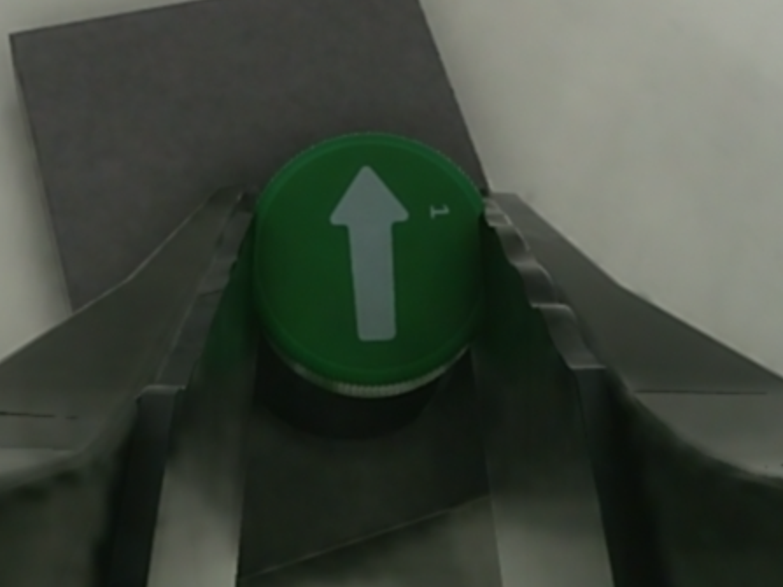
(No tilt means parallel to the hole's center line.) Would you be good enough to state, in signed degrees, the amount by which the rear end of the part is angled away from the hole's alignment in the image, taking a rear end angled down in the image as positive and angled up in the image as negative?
+6.7°
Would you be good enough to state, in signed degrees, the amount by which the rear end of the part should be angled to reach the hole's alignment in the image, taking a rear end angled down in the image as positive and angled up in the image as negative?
-6.7°
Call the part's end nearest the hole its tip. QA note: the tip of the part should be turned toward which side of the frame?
Left
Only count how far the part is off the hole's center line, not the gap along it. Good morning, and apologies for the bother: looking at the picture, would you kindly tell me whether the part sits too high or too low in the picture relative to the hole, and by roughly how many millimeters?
Too high, by 2.8 mm
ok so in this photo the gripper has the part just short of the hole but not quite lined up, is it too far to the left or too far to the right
too far to the right
